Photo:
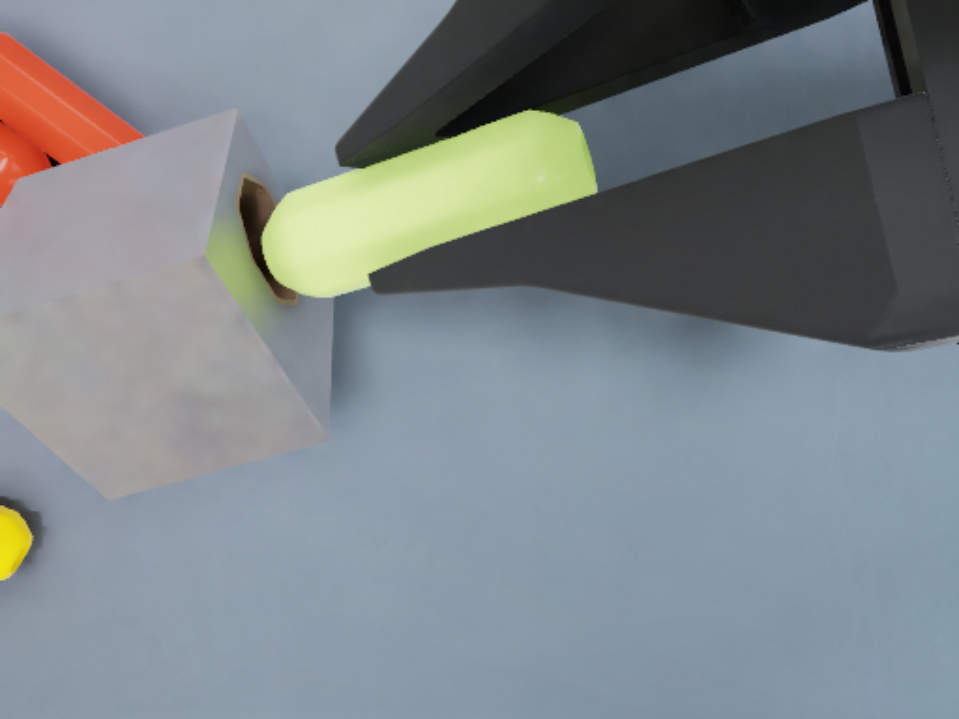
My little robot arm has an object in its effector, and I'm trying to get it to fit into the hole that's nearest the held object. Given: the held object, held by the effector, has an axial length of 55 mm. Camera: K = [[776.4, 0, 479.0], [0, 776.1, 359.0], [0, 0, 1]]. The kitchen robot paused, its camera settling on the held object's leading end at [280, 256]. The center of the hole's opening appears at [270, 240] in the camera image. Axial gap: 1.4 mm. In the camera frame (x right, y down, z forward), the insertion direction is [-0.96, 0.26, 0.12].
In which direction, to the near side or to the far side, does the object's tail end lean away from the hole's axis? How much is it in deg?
10 deg to the near side
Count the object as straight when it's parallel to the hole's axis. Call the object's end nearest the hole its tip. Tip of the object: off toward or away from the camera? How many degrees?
Away, 10°
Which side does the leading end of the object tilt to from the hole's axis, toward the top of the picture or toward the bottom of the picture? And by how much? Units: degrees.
1 deg down
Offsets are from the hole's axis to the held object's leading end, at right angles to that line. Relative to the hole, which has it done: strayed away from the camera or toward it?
toward
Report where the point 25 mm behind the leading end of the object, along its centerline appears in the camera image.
[411, 214]
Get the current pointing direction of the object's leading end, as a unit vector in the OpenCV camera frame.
[-0.93, 0.23, 0.29]
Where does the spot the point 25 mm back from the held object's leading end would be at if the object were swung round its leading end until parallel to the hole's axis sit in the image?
[418, 214]
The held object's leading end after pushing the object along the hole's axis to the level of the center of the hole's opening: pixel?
[272, 258]
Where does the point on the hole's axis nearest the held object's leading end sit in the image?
[278, 238]
